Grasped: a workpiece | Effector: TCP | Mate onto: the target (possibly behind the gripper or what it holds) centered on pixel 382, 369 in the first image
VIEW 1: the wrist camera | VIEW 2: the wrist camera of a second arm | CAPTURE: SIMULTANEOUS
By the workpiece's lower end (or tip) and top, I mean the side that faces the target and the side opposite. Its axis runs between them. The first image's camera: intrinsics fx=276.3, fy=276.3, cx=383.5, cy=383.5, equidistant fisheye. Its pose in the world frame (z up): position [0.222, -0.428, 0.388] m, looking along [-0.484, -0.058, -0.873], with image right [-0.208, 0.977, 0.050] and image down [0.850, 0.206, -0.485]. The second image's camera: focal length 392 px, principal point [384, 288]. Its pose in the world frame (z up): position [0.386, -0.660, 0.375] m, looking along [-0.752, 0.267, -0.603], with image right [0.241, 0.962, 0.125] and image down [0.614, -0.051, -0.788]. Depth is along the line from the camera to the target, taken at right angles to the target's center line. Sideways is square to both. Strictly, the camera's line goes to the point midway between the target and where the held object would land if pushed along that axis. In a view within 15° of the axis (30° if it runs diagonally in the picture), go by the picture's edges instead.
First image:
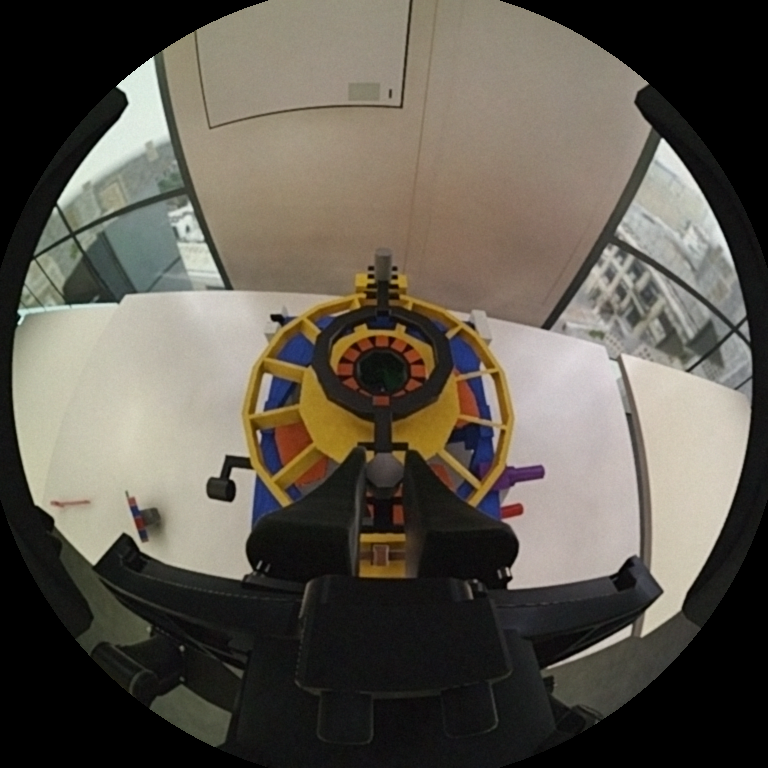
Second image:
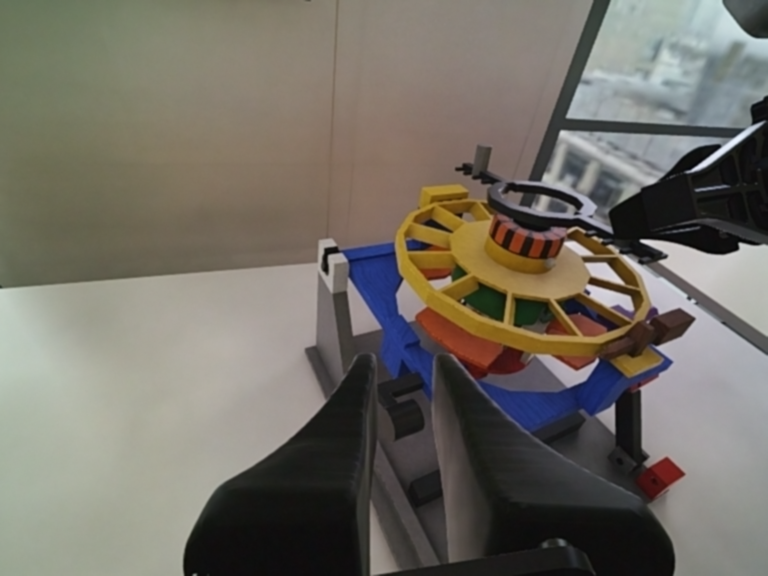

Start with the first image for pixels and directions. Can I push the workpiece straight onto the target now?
Not yet. Tilt the workpiece's top 5° closer to the camera, pivoting on its lower end. Then slide it straight on.
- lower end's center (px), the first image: [382, 358]
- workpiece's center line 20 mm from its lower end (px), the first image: [383, 335]
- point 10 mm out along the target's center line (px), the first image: [382, 361]
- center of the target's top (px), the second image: [531, 221]
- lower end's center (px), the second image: [537, 206]
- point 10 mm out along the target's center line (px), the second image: [535, 211]
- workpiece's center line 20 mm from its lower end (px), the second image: [544, 183]
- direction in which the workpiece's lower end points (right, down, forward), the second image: [-0.07, 0.84, 0.54]
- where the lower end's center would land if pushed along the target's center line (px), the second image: [531, 222]
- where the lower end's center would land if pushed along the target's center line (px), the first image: [381, 370]
